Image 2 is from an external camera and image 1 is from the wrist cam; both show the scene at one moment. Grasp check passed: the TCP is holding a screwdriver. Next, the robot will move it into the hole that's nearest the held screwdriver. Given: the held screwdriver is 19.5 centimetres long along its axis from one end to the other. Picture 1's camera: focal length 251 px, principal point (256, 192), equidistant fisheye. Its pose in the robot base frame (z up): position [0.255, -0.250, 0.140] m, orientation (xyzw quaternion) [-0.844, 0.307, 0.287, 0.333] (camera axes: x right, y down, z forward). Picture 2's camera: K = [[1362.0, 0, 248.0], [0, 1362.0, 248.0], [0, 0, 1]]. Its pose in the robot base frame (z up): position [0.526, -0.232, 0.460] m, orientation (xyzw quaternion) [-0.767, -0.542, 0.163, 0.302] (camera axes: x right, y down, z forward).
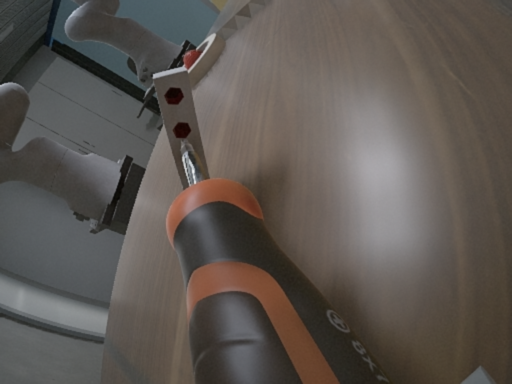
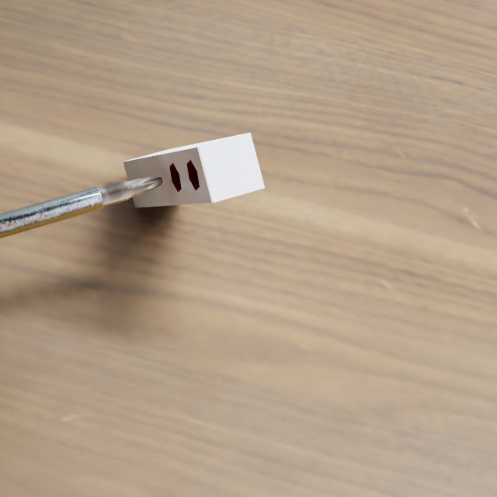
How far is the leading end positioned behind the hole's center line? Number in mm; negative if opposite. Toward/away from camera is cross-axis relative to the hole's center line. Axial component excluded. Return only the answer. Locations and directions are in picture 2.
5.4
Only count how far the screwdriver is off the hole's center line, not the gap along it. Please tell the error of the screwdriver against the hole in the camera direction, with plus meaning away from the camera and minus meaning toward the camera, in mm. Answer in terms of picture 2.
+5.4 mm
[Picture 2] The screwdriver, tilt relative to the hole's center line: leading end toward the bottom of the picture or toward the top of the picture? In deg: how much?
1° up
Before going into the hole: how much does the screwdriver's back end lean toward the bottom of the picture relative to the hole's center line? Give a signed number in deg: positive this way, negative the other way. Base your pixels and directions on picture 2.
1
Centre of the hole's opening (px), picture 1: (182, 130)
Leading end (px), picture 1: (184, 140)
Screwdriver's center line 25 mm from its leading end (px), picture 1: (190, 158)
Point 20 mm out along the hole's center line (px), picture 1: (186, 143)
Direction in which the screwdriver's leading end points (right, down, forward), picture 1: [-0.37, -0.53, 0.76]
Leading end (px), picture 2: (161, 179)
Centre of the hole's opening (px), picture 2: (175, 177)
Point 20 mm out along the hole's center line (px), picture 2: (123, 191)
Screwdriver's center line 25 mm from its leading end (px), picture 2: (97, 198)
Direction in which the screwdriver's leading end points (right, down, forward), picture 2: [0.90, -0.28, 0.34]
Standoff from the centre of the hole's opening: 3.7 mm
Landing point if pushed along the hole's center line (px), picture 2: (171, 177)
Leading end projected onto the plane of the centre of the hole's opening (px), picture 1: (183, 138)
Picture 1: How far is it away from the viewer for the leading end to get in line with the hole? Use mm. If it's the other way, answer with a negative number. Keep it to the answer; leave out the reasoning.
-5.4
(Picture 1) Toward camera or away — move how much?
5.4 mm toward the camera.
